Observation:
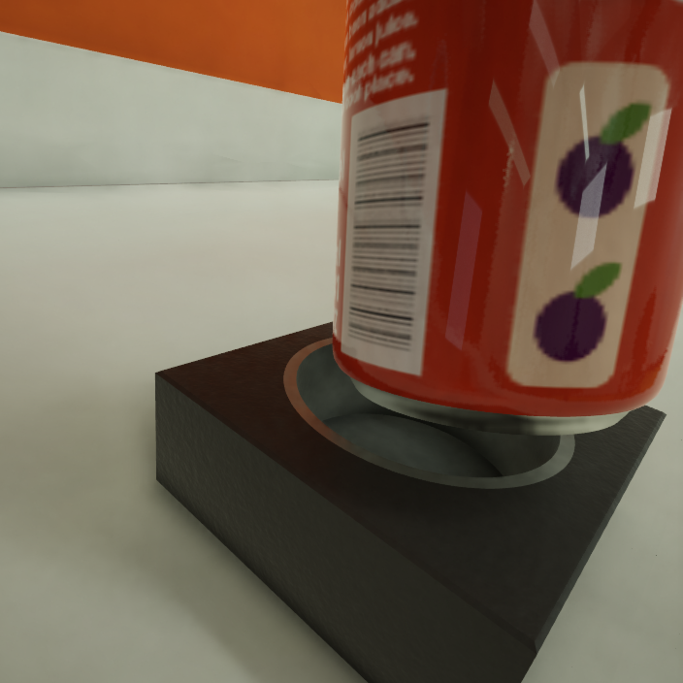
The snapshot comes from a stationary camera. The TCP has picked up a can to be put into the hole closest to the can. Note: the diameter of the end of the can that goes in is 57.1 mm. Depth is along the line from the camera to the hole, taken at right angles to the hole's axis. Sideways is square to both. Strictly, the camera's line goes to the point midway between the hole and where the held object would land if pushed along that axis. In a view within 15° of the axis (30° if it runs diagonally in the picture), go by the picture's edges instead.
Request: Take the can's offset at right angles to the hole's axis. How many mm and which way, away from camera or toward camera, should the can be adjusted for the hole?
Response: 10 mm away from the camera.
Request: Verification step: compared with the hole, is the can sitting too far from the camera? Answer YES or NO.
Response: NO
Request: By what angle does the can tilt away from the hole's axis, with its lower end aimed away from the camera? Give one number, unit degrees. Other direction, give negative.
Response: -10
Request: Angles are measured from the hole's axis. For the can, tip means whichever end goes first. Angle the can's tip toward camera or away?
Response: away
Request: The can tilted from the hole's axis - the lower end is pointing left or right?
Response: Right
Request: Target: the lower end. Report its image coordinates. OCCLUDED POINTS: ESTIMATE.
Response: [477, 390]
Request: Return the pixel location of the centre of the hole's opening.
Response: [423, 392]
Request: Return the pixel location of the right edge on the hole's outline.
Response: [560, 433]
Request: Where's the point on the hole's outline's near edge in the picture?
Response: [395, 461]
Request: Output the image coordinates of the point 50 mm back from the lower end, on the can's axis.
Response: [513, 104]
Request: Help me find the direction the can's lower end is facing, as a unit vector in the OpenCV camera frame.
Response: [-0.03, 0.97, 0.25]
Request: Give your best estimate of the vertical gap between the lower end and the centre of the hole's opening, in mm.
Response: 9 mm
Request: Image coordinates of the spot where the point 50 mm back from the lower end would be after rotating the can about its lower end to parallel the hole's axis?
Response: [577, 96]
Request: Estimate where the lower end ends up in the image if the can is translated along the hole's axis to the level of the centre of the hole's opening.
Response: [464, 428]
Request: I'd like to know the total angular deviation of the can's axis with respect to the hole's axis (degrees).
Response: 14°
